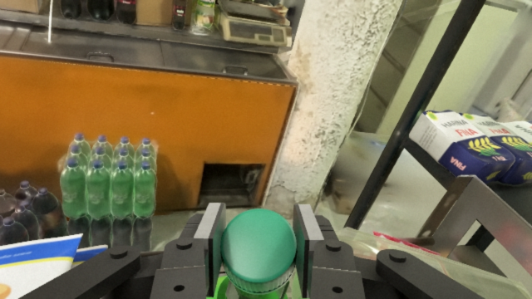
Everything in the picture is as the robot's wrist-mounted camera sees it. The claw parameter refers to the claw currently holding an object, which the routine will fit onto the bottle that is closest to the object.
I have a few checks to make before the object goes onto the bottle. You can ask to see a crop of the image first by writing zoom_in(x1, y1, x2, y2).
zoom_in(200, 189, 310, 299)
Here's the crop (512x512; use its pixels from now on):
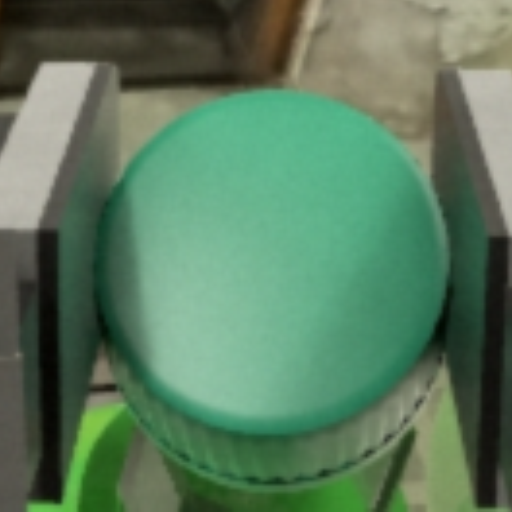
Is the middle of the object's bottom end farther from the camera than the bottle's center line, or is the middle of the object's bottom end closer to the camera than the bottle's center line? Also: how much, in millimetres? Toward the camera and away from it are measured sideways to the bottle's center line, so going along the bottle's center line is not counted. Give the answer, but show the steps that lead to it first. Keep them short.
Leading end at [276, 311], bottle at [281, 418]
Gap along the axis ≈ 8.1 mm
Pushed straight on, it lands at [257, 368]
Its miss has a component of 38.6 px farther from the camera
Scale that way ≈ 8.79 px/mm
Offset = 38.6 / 8.79 = 4.4 mm
So: 4.4 mm farther
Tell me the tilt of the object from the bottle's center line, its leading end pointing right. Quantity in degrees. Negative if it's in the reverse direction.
+7
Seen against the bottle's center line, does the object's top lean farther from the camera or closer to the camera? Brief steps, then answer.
If it were straight, the object would be seen about 42° from end-on
It's seen about 18° from end-on
Its top leans 42 - 18 = 24° closer to the camera, so its leading end points farther from the camera
So: Closer
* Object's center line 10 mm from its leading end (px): [273, 274]
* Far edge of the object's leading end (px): [321, 156]
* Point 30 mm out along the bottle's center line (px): [361, 191]
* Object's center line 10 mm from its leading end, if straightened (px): [300, 237]
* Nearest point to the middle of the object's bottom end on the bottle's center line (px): [301, 362]
